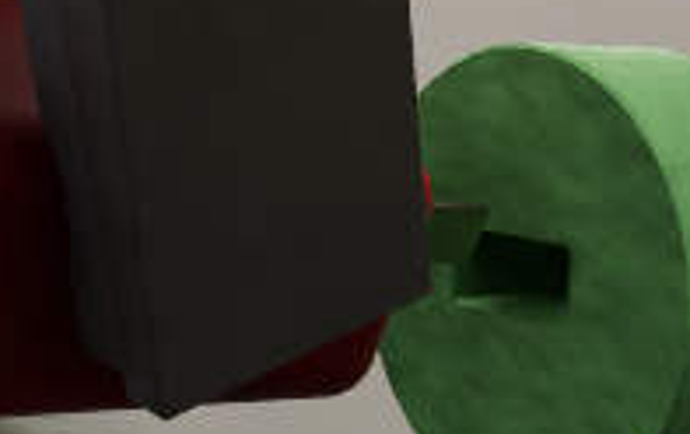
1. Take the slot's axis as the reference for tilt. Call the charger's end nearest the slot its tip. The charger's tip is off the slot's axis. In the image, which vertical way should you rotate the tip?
Up

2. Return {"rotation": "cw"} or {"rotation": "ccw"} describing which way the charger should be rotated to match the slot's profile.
{"rotation": "ccw"}

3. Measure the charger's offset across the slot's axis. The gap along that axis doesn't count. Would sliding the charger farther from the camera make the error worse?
Yes

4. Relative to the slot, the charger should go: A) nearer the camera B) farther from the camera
A

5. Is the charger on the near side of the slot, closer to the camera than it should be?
No

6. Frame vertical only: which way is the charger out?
Toward the top

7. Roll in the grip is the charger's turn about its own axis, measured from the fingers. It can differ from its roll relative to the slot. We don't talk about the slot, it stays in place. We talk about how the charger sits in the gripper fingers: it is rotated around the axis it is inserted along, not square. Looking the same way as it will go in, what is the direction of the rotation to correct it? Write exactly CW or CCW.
CCW
